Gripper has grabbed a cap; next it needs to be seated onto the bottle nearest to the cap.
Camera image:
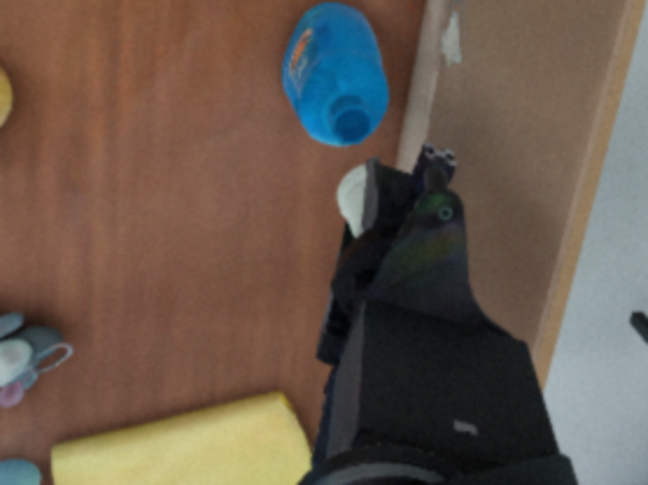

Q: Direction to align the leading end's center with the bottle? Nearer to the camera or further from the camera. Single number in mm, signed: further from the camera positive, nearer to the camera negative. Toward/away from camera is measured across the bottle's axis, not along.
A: -13
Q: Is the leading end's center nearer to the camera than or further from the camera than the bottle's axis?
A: Further
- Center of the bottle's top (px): [352, 125]
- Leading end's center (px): [367, 189]
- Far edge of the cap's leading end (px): [375, 212]
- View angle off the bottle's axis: 29°
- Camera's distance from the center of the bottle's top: 24.2 cm
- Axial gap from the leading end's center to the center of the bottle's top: 31 mm
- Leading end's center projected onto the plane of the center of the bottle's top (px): [355, 151]
